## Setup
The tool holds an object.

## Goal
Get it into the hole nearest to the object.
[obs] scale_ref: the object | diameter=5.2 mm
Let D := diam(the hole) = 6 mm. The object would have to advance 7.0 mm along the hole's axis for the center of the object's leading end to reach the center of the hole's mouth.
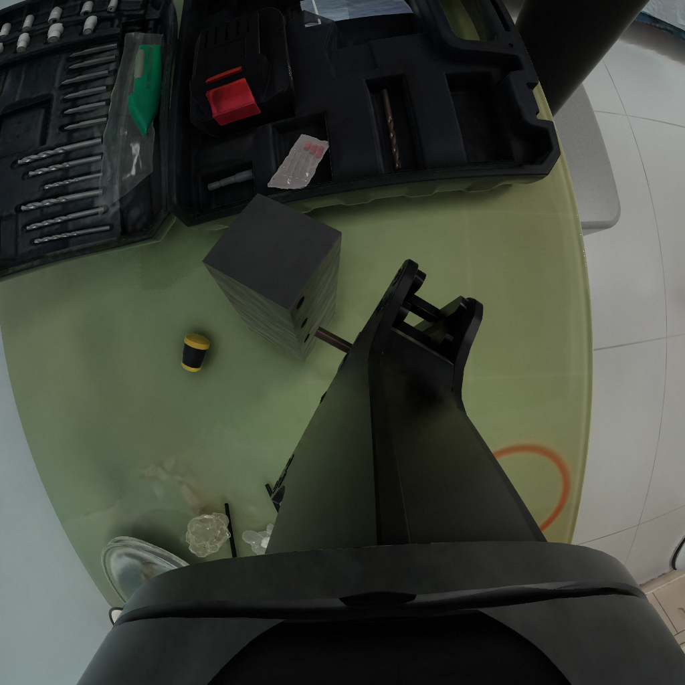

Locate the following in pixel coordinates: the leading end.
[316, 330]
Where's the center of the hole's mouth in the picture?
[304, 323]
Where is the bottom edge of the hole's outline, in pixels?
[301, 328]
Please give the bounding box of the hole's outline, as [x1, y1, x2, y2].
[300, 317, 307, 328]
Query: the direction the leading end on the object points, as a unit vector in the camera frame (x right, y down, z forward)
[-0.87, -0.47, -0.17]
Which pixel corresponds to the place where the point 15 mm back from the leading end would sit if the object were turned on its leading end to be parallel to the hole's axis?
[344, 346]
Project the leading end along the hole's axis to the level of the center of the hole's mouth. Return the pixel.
[303, 323]
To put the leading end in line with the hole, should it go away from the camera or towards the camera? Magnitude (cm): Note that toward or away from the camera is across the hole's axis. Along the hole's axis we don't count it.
Can't tell exactly from this view: somewhere between 0.8 cm towards and 0.2 cm away. I'd look again from closer, or from another side.
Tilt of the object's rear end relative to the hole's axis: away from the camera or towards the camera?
away
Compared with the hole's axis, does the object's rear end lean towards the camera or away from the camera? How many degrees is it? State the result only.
away, 15°
